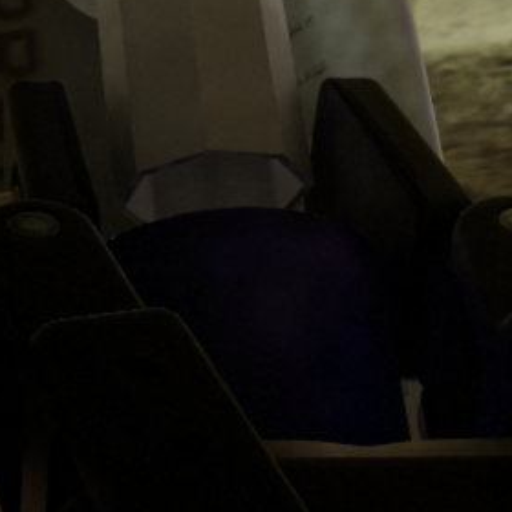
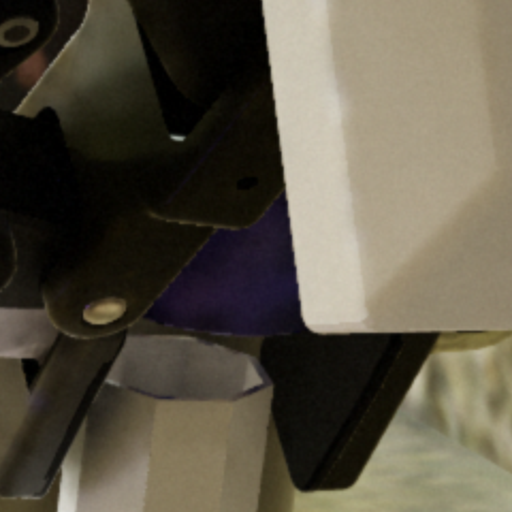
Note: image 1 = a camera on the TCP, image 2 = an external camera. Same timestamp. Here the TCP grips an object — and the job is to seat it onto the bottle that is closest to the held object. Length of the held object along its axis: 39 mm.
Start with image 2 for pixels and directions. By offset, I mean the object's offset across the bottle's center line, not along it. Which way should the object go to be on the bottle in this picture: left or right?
left
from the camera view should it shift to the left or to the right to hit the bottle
to the left
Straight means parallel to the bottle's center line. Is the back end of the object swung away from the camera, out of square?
No
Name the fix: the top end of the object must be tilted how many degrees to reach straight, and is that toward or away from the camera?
3.6 degrees away from the camera
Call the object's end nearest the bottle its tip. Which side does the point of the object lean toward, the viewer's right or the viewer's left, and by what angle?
The viewer's left, 2.7°
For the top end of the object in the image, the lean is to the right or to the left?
right
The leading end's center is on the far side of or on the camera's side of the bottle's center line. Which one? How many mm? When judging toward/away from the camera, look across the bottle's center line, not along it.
Camera's side, 1 mm
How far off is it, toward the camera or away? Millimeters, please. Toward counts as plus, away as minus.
+1 mm
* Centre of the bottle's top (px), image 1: (213, 196)
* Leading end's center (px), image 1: (219, 282)
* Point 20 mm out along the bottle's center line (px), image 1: (233, 351)
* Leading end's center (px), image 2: (200, 275)
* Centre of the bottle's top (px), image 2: (175, 367)
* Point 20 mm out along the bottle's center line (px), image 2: (195, 207)
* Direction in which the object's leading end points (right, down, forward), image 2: [-0.15, 0.89, 0.43]
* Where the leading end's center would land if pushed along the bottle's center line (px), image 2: (188, 372)
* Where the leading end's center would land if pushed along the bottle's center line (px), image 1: (207, 189)
